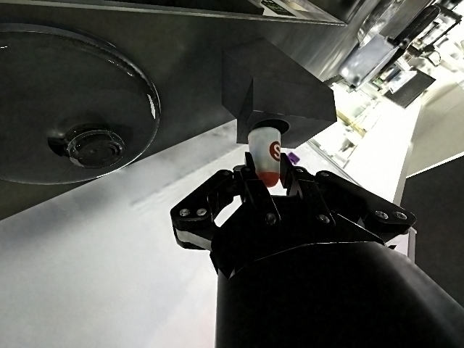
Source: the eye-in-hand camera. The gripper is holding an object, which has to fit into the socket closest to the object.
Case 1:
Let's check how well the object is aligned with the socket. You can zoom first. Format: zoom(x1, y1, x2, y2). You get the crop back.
zoom(220, 110, 320, 210)
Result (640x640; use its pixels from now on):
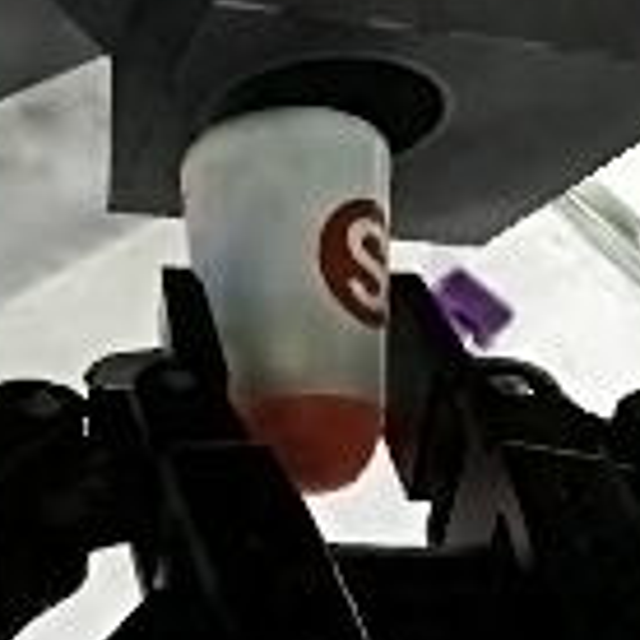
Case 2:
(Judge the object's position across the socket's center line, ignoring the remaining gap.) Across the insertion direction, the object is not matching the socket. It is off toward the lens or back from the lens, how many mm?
Back from the lens, 2.6 mm.
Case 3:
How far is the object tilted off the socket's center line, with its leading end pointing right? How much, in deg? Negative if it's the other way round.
-1
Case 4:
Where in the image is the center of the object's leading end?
(283, 149)
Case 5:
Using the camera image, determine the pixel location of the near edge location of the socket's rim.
(322, 58)
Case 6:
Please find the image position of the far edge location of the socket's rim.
(320, 173)
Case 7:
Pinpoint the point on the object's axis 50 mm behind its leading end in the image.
(291, 435)
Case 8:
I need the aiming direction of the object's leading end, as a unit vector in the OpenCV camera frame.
[0.01, -0.98, 0.20]
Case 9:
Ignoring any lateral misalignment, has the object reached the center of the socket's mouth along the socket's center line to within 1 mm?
No
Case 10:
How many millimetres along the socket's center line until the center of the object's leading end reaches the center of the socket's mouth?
3.1 mm
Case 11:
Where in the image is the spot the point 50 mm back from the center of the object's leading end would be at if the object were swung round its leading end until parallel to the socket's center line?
(287, 434)
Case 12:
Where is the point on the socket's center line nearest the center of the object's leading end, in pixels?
(321, 138)
